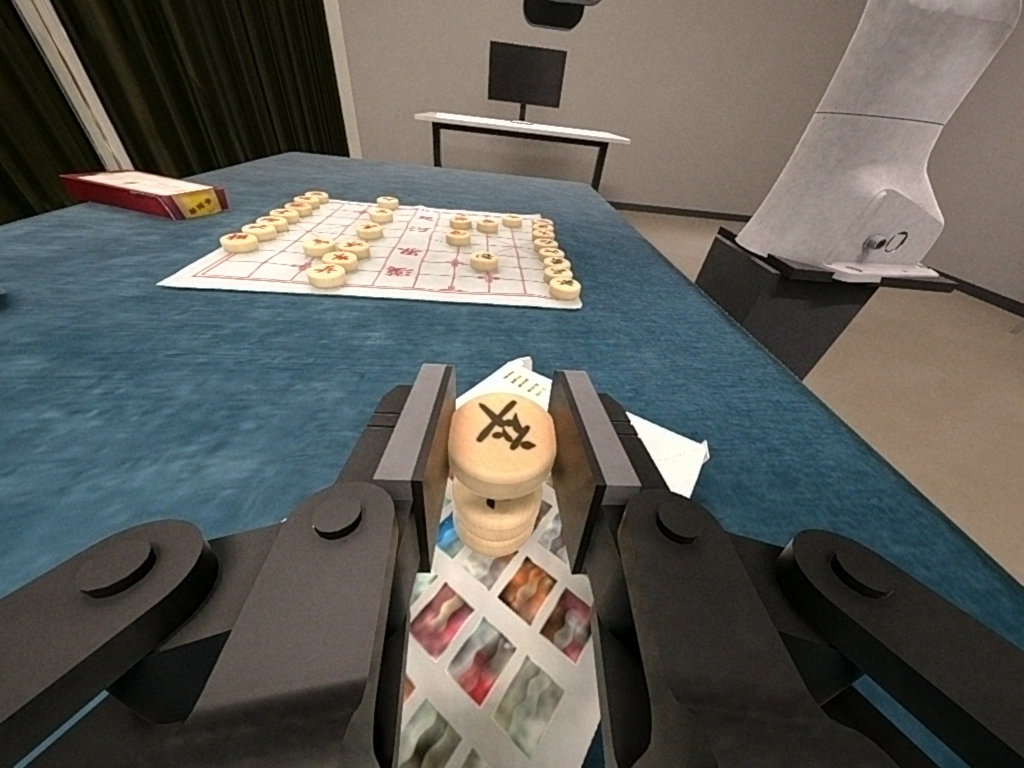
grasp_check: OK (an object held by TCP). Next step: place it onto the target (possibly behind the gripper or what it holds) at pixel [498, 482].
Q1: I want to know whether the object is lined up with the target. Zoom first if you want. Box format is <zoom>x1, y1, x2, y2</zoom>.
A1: <zoom>380, 410, 600, 630</zoom>
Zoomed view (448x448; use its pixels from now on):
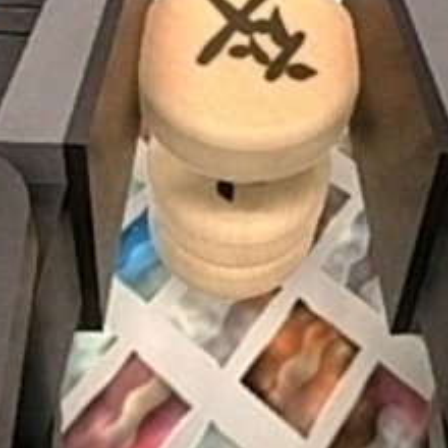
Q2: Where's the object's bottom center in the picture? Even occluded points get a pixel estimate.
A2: [245, 89]
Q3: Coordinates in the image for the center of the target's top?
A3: [241, 146]
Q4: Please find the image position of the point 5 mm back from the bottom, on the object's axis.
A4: [248, 63]
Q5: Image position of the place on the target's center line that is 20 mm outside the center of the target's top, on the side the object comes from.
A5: [253, 47]
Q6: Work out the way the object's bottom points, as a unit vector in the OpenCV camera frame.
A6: [-0.08, 0.72, 0.69]
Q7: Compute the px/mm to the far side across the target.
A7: 6.3
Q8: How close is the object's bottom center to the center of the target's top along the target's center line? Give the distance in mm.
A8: 15.8 mm
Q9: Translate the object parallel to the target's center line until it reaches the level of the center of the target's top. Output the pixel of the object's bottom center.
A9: [237, 164]
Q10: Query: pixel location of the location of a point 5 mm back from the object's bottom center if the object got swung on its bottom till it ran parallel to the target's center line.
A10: [249, 61]
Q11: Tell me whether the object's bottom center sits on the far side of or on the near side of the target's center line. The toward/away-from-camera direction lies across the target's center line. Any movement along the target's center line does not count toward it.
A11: near side
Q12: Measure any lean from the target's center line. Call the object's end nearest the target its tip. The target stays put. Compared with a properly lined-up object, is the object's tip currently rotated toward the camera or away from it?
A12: The tip is rotated 4° away from the camera.
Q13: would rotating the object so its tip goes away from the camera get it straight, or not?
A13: no
